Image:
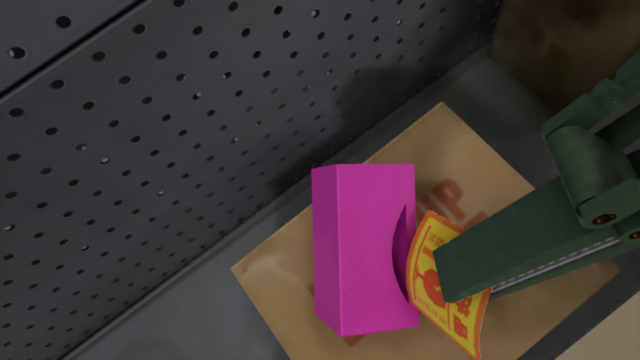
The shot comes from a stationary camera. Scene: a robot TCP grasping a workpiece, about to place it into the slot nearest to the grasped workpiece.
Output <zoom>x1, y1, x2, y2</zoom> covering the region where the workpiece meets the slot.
<zoom>330, 140, 550, 360</zoom>
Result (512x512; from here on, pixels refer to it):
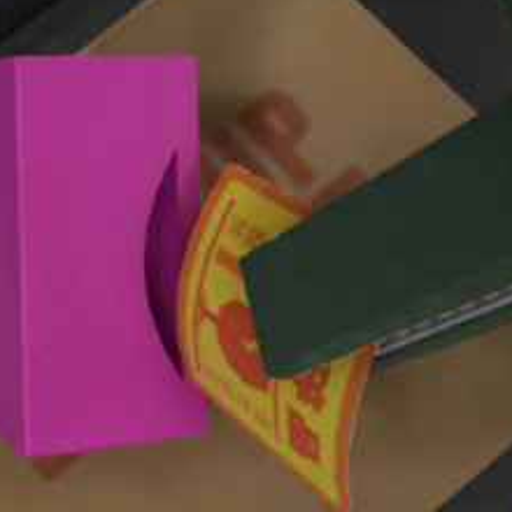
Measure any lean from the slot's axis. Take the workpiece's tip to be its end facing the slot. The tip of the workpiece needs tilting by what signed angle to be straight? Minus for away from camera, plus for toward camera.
-12.8°
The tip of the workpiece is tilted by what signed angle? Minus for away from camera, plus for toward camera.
+12.8°
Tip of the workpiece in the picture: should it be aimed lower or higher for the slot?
lower
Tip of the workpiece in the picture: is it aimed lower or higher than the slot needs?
higher
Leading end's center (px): [194, 274]
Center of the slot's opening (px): [161, 265]
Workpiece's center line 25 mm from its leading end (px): [269, 330]
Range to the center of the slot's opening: 24.5 cm
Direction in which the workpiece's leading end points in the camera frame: [-0.41, -0.29, 0.87]
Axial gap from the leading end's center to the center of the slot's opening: 16 mm
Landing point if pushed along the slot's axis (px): [160, 264]
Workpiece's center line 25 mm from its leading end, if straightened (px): [258, 291]
